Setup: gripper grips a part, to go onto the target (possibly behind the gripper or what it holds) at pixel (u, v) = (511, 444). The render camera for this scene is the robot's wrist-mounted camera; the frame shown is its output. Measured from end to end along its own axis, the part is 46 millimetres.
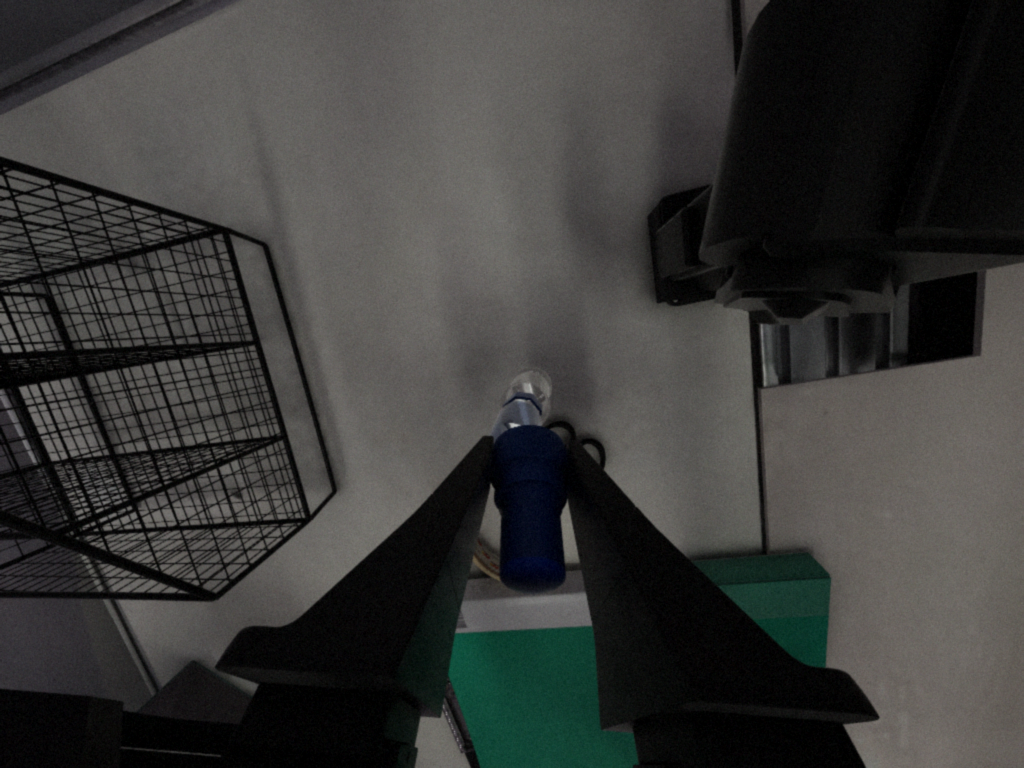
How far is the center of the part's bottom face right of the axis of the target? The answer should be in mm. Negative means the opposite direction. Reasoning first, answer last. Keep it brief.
Leading end at (528, 451), target at (511, 444)
Gap along the axis ≈ 7.4 mm
Pushed straight on, it lands at (530, 443)
Its miss has a component of 17.6 px right
Scale that way ≈ 2.44 px/mm
Offset = 17.6 / 2.44 = 7.2 mm
Final answer: 7.2
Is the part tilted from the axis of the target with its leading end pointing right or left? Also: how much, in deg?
left, 10 degrees
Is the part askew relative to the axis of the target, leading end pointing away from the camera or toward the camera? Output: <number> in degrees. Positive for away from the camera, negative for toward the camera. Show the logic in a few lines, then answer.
Leading end at (528, 451)
30 mm back along its center line: (530, 525)
If it were straight, that would be at (520, 495)
The difference has a component of 31.2 px away from the camera
At about 2.99 px/mm, that's 31.2 / 2.99 = 10.4 mm
Its back end leans asin(10.4 / 30) = 20° that way, so its leading end points toward the camera
Final answer: -20
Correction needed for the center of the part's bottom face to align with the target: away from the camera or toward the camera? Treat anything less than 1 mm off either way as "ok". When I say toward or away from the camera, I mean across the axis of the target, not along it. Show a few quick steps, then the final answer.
Leading end at (528, 451), target at (511, 444)
Gap along the axis ≈ 7.4 mm
Pushed straight on, it lands at (530, 443)
Its miss has a component of 5.8 px toward the camera
Scale that way ≈ 2.26 px/mm
Offset = 5.8 / 2.26 = 2.6 mm
Final answer: away
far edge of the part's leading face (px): (520, 474)
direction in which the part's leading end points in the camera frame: [0.03, -0.56, 0.83]
